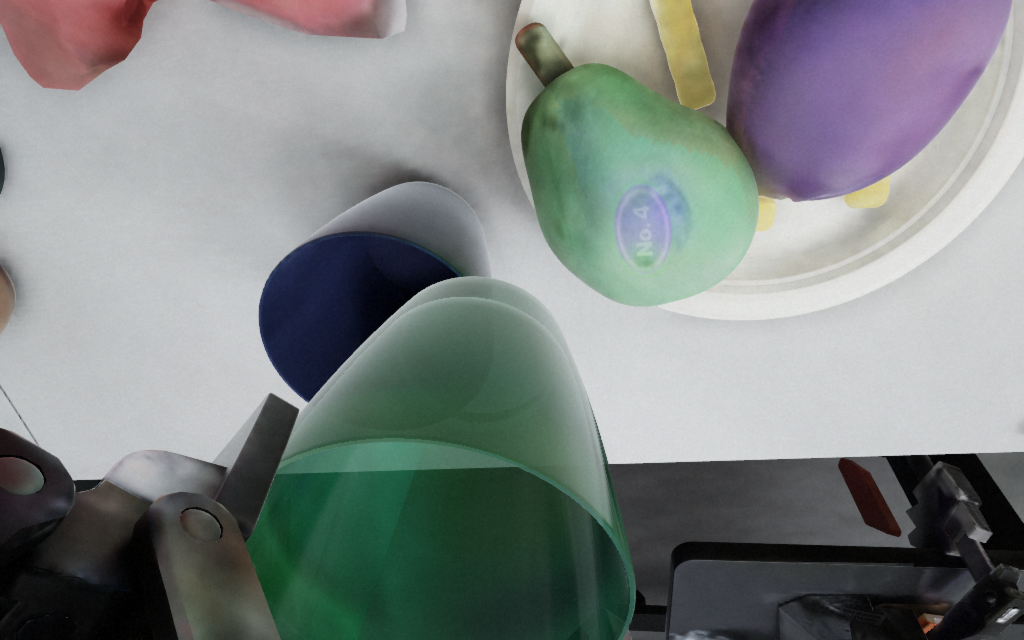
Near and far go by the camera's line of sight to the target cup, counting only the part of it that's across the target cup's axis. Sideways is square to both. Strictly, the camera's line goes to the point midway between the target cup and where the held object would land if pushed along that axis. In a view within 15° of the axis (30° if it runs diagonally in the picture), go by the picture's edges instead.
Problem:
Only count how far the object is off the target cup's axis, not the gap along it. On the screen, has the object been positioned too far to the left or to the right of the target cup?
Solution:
It has been positioned too far to the right.
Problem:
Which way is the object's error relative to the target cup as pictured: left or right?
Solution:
Right
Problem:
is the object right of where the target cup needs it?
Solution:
yes
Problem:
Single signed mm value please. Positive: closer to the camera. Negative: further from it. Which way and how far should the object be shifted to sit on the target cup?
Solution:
-24.4
